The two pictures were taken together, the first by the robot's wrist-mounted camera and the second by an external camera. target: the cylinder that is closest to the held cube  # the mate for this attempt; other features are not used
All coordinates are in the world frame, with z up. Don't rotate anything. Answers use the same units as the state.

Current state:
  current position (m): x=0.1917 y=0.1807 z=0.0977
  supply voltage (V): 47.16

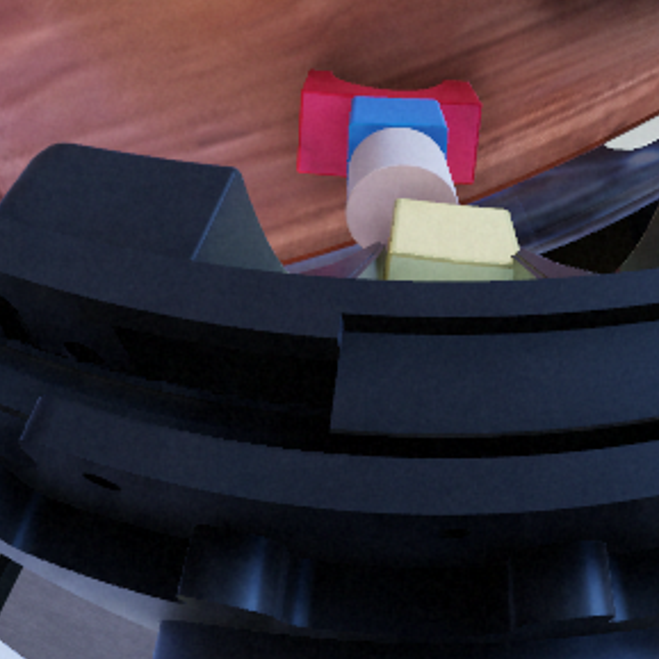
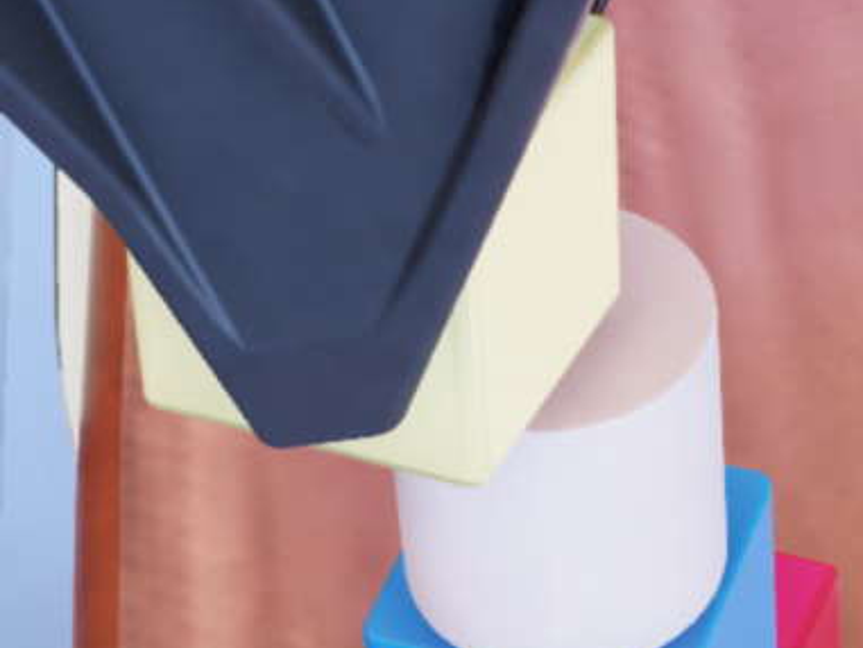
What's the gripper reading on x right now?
0.1917 m

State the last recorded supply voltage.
47.16 V

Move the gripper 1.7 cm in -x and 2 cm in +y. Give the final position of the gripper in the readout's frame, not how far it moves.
x=0.1747 y=0.2007 z=0.0977
